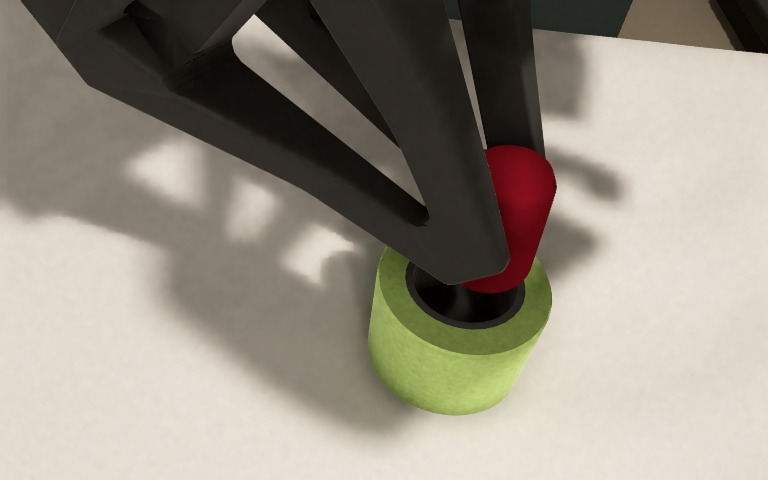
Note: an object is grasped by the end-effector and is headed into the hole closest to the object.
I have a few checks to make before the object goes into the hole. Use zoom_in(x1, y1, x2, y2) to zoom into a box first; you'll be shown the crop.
zoom_in(380, 140, 620, 380)
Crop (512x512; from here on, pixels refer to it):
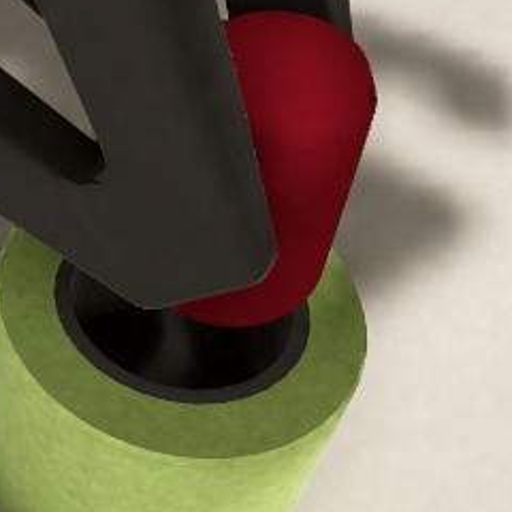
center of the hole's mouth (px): (182, 297)
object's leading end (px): (224, 254)
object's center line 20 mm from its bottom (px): (266, 102)
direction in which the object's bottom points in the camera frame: [-0.05, 0.65, 0.76]
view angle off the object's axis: 41 deg
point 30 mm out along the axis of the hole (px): (256, 63)
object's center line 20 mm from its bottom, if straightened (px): (277, 98)
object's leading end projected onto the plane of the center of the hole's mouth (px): (212, 290)
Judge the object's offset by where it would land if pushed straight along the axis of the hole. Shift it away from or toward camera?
Toward
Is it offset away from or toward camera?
Away
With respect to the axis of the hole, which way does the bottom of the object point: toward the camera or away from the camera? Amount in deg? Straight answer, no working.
away, 2 deg
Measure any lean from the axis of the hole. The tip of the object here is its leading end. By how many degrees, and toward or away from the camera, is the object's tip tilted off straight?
2 degrees, away from the camera.
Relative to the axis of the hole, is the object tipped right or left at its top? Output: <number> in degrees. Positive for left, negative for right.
2
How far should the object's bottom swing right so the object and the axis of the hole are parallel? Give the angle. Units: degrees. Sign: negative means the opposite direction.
-2
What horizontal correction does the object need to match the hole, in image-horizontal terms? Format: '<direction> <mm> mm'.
left 3 mm
